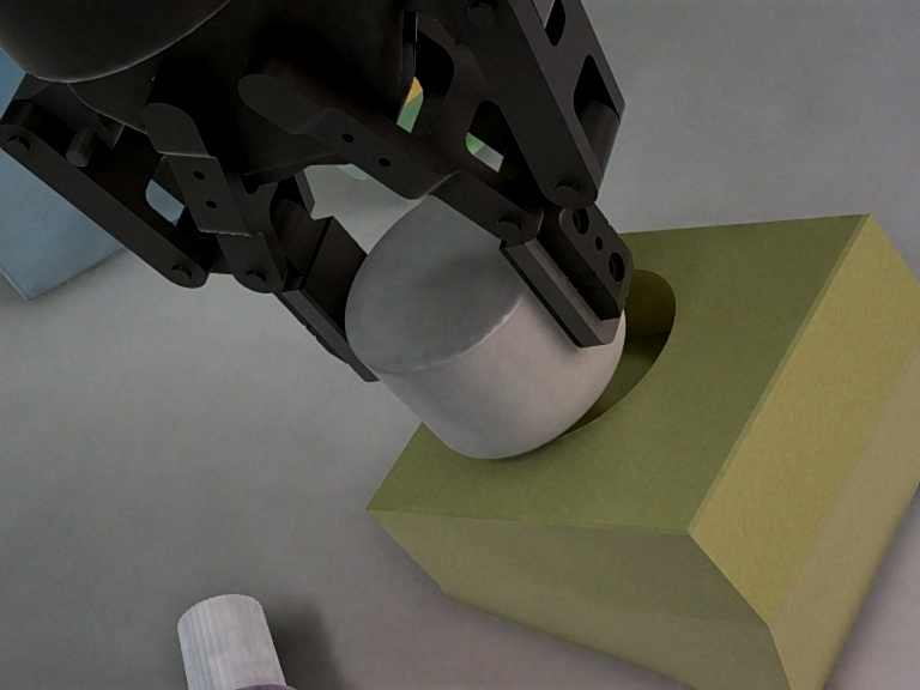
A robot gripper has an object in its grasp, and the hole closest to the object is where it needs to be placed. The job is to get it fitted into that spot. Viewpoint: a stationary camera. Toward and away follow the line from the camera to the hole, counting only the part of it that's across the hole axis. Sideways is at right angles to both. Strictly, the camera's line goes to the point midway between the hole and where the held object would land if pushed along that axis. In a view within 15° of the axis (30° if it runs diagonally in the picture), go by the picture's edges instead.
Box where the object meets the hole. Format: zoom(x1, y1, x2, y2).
zoom(300, 190, 720, 610)
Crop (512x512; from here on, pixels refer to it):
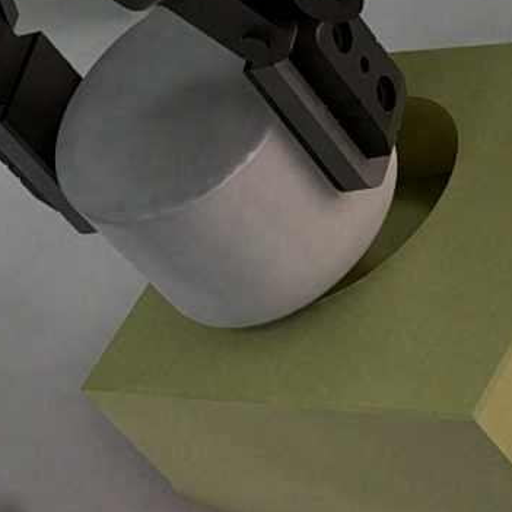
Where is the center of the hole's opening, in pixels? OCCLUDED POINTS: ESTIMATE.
(338,200)
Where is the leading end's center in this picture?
(277,211)
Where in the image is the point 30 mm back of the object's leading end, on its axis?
(194,121)
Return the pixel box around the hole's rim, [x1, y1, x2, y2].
[223, 96, 458, 309]
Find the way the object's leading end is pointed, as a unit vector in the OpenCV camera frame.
[0.53, 0.56, 0.63]
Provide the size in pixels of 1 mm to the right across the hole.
5.2
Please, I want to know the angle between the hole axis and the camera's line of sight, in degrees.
59°
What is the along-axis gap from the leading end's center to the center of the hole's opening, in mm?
7 mm
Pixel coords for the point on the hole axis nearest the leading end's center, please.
(319,177)
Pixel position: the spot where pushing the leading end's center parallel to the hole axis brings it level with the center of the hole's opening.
(296,234)
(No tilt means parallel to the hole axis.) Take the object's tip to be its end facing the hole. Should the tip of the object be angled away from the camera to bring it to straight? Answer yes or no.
no
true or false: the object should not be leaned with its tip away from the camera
true
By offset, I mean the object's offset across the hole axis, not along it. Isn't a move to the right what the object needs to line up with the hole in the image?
Yes
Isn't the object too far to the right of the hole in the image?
No
